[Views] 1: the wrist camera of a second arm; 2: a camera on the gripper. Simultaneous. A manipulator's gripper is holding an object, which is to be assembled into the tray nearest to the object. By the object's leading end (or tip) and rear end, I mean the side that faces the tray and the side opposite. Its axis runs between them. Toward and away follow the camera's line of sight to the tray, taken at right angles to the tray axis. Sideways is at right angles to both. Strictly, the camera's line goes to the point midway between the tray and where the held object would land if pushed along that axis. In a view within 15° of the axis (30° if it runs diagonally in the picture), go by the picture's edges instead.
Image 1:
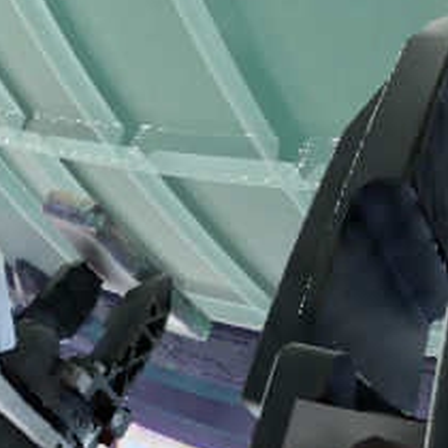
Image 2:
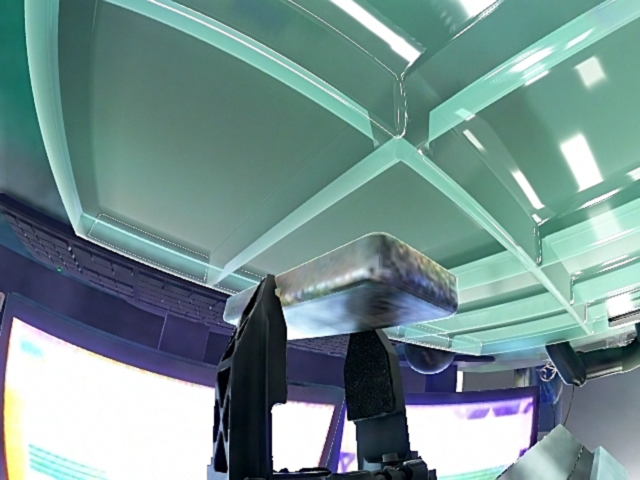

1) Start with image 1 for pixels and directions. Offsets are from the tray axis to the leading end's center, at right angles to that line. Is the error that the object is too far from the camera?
Yes
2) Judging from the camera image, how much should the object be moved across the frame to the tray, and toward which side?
7.6 mm toward the right
